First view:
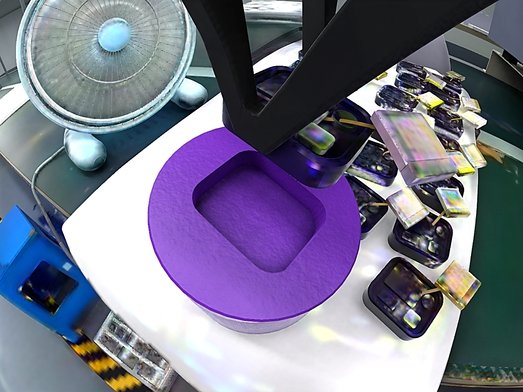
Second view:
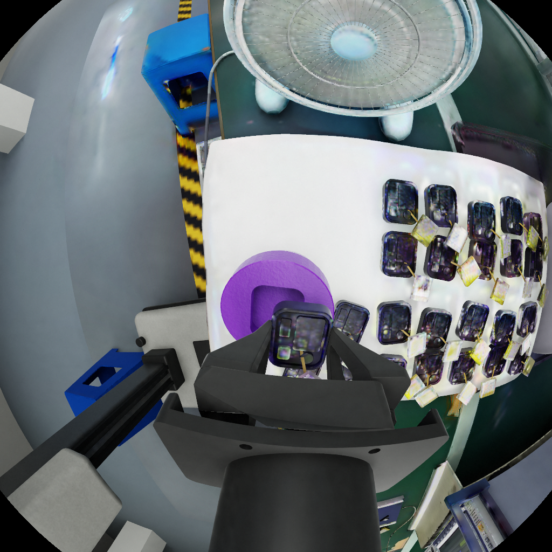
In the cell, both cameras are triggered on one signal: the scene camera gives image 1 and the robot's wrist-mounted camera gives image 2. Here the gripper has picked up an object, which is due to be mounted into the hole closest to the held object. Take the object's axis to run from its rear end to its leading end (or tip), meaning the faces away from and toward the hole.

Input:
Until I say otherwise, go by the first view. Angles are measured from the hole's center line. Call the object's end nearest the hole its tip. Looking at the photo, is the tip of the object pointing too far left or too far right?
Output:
It's pointing too far right.
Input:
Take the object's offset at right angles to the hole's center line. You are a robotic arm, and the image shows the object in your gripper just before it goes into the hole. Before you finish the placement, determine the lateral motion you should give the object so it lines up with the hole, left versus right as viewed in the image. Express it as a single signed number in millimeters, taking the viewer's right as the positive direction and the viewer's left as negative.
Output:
-1.6 mm
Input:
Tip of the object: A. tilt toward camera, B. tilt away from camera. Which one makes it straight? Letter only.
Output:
B
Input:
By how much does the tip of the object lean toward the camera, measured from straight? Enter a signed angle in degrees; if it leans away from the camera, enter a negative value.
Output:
2°
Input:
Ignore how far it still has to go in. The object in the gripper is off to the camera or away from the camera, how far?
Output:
Away from the camera, 19.7 mm.
